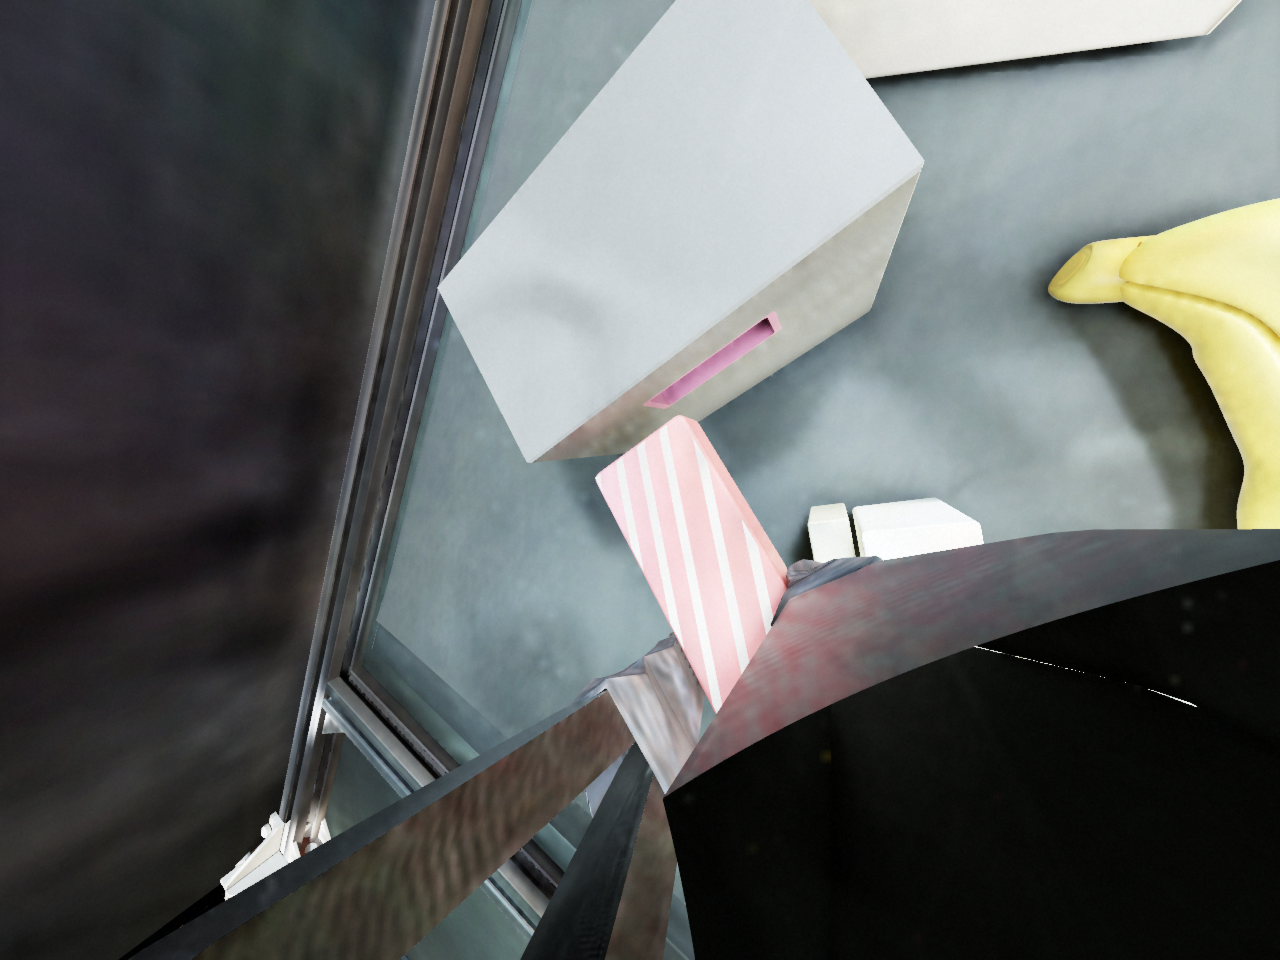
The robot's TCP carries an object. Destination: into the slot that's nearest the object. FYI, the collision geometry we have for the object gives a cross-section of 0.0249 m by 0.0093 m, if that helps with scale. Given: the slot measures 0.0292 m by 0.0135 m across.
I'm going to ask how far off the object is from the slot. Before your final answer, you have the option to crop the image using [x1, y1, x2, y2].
[430, 270, 910, 750]
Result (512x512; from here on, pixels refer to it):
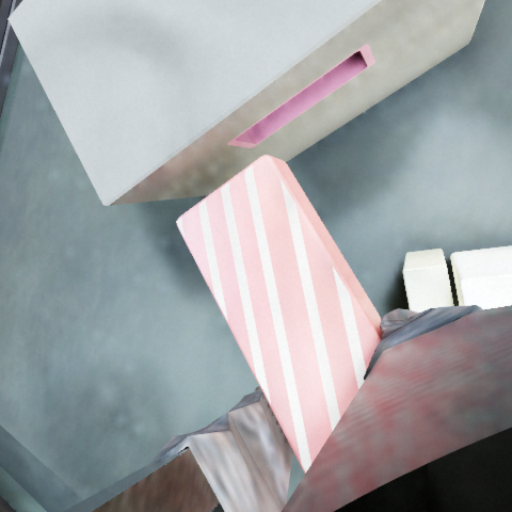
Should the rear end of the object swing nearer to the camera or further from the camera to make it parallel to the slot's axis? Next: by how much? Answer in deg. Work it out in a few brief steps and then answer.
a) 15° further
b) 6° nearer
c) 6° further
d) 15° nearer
If it were straight, the object would be seen about 79° from end-on
It's seen about 73° from end-on
Its rear end leans 79 - 73 = 6° nearer to the camera, so its leading end points further from the camera
Final answer: c
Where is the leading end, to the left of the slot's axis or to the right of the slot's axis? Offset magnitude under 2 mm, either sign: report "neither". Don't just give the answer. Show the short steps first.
Leading end at [227, 189], slot at [300, 103]
Gap along the axis ≈ 8.4 mm
Pushed straight in, it lands at [208, 154]
Its miss has a component of 105.6 px to the left
Scale that way ≈ 4.83 px/mm
Offset = 105.6 / 4.83 = 21.9 mm
Final answer: Left
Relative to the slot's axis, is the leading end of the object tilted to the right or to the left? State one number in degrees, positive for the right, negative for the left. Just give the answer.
-1
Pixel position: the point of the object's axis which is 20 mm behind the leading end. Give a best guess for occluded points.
[275, 273]
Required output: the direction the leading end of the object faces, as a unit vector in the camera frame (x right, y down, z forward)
[-0.47, -0.85, 0.23]
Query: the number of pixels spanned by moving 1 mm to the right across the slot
4.9
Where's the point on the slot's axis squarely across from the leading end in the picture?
[321, 137]
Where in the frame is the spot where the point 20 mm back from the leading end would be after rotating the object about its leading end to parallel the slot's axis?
[274, 273]
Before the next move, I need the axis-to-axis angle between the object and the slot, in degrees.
7
